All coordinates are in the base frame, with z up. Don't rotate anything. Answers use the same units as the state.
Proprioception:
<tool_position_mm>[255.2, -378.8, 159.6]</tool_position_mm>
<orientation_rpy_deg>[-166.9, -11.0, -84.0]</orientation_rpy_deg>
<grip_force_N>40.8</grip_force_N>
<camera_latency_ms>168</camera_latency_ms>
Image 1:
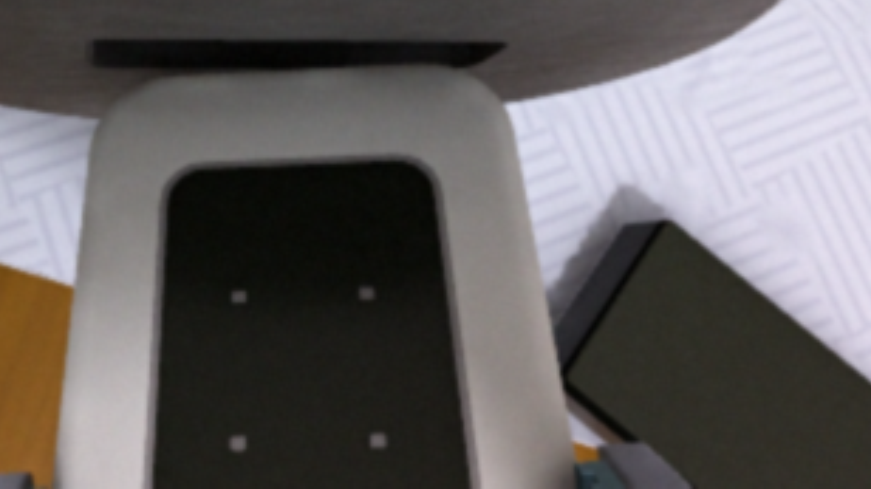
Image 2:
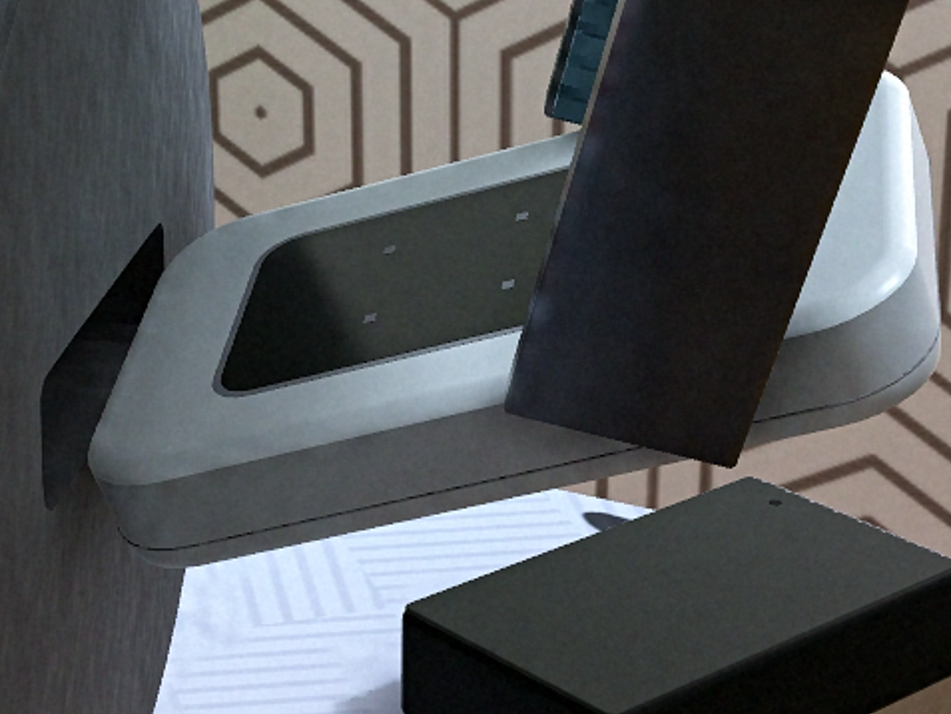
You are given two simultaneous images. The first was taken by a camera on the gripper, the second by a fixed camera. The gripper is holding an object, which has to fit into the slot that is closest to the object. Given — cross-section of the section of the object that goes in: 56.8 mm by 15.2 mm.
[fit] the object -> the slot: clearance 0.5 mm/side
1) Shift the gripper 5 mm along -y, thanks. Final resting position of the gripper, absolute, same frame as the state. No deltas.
[255.2, -383.8, 159.6]
